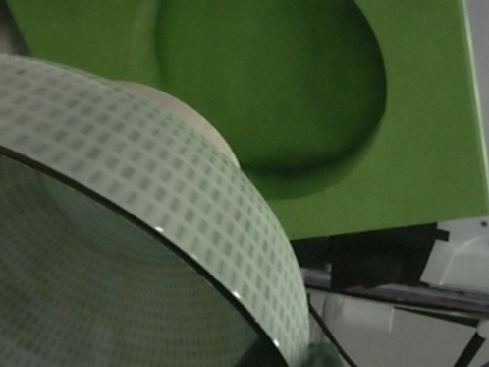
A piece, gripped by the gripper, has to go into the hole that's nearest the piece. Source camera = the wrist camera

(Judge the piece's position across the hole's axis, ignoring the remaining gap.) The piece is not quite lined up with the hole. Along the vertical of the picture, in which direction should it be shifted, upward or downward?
Downward
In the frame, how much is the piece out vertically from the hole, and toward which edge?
1.6 mm, toward the top edge
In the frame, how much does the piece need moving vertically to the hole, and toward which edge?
1.6 mm, toward the bottom edge
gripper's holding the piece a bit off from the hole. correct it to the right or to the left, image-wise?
to the right
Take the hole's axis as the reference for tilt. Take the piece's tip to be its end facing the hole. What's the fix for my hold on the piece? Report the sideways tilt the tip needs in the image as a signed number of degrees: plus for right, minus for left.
-7°
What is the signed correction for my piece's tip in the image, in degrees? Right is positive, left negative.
-7°
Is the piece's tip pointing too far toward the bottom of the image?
No
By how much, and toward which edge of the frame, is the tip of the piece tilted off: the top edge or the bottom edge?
13° toward the top edge
